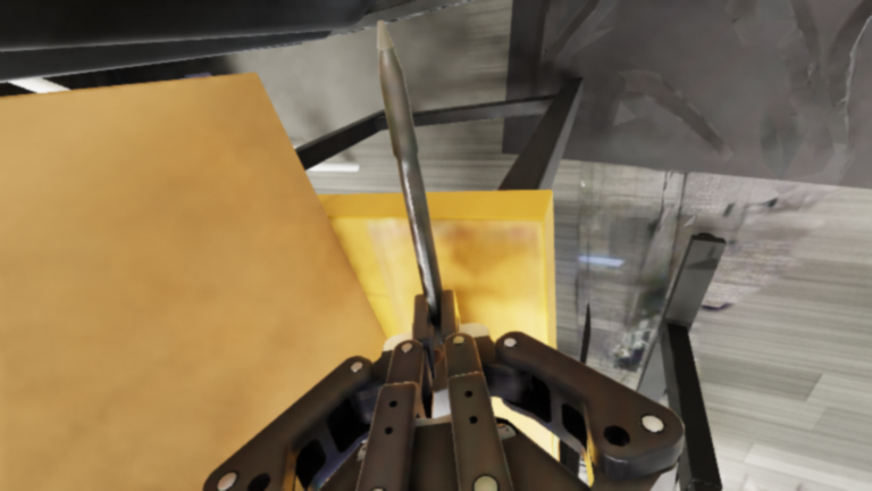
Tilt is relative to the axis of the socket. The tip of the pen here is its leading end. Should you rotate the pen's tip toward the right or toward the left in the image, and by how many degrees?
Toward the right, 9°

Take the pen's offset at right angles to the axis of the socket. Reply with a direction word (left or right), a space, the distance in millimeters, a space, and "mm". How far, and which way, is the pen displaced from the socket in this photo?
right 8 mm

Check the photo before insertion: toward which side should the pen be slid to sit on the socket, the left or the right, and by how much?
The left, 8 mm

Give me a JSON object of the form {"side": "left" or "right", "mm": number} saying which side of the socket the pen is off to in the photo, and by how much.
{"side": "right", "mm": 8}

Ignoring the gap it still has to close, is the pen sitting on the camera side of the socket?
Yes

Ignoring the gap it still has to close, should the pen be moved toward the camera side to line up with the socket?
No

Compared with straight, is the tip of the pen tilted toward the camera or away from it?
The tip is tilted 4° toward the camera.
